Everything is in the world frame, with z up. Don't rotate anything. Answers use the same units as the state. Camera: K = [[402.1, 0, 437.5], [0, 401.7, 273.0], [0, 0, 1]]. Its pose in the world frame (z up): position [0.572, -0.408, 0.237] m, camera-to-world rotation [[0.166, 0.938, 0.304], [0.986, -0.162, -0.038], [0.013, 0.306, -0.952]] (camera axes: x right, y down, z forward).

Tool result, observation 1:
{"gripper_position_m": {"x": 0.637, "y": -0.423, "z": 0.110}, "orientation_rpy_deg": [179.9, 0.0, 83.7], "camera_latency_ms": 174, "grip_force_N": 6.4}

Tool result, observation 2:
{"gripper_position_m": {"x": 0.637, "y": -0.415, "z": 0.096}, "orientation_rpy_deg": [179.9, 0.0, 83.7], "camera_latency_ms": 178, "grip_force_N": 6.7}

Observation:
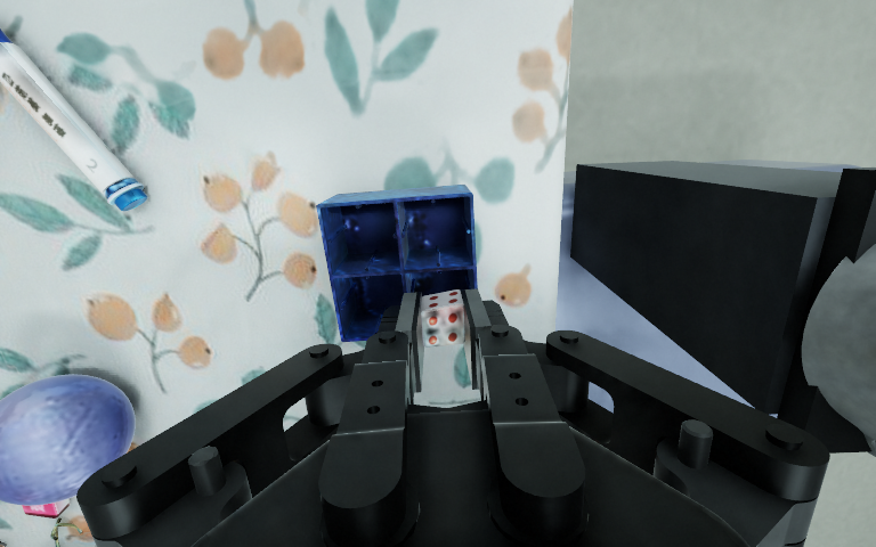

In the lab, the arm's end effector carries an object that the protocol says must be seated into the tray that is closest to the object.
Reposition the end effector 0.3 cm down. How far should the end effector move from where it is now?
{"x": 0.000, "y": 0.000, "z": -0.003}
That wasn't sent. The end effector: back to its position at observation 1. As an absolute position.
{"x": 0.637, "y": -0.423, "z": 0.110}
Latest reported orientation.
[179.9, 0.0, 83.7]
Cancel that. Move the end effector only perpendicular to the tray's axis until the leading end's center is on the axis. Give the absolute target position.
{"x": 0.639, "y": -0.415, "z": 0.096}
